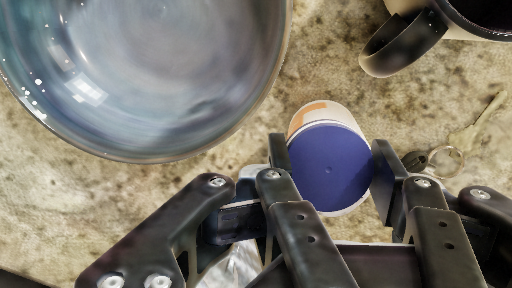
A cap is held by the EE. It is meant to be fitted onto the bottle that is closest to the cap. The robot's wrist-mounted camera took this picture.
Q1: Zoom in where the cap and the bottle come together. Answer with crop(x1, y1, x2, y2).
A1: crop(230, 40, 430, 240)
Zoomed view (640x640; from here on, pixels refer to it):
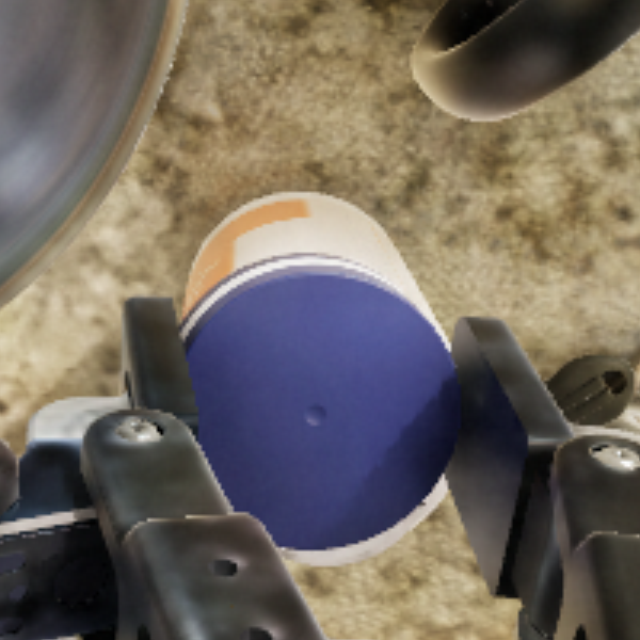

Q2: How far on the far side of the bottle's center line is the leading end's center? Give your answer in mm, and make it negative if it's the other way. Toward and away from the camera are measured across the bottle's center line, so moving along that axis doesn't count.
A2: -15.2

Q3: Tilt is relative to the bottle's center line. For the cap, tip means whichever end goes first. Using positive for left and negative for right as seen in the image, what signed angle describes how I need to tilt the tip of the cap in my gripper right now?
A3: -7°

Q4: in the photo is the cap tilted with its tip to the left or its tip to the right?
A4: left

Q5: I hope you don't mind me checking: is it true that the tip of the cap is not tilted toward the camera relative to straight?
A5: Yes

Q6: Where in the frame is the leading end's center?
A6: [300, 390]

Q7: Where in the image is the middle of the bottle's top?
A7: [325, 471]

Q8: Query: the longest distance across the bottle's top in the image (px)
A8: 214

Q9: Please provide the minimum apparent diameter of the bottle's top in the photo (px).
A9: 193

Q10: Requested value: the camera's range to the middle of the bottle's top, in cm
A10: 18.8 cm

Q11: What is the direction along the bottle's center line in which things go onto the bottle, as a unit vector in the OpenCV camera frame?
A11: [0.12, -0.28, 0.95]

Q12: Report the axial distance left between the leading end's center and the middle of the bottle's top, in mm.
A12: 4.9

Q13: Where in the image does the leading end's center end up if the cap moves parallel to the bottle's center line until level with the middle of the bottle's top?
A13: [298, 379]
